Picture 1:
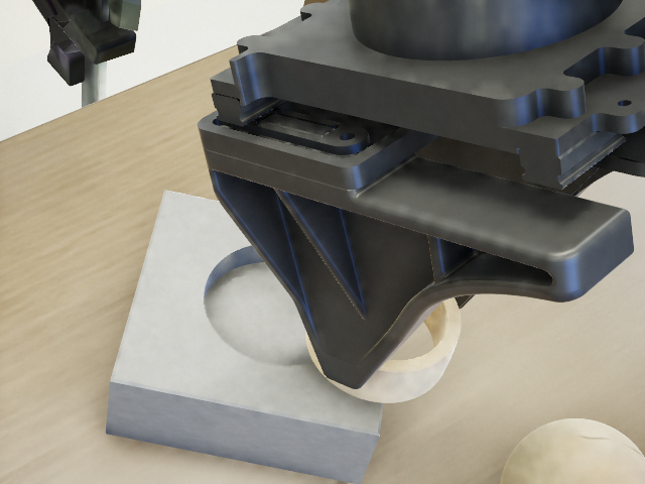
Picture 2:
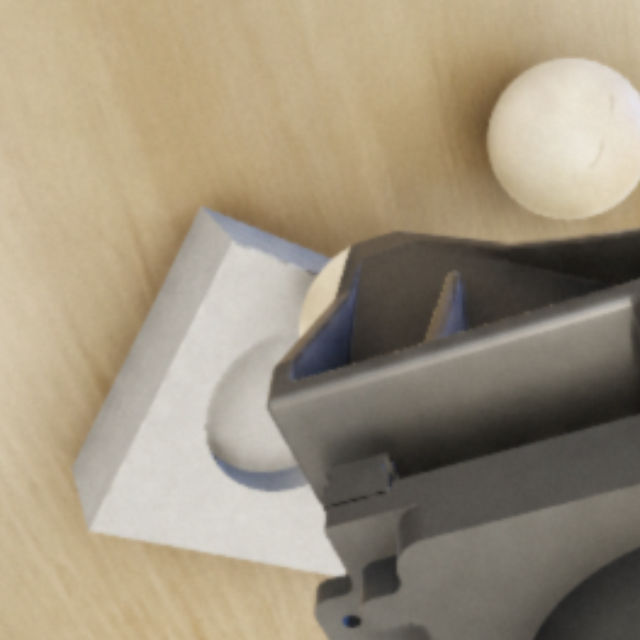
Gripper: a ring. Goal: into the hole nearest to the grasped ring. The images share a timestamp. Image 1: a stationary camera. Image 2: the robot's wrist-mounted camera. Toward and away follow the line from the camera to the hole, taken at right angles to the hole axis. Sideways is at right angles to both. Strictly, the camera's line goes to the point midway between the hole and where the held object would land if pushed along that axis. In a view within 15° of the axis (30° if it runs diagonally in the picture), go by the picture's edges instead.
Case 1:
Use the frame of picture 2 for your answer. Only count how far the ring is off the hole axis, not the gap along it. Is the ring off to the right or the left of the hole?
It's off to the right.
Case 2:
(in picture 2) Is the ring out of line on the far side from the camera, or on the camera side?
On the camera side, 4.4 mm.
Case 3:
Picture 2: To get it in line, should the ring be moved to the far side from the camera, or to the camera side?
To the far side from the camera, 4.4 mm.
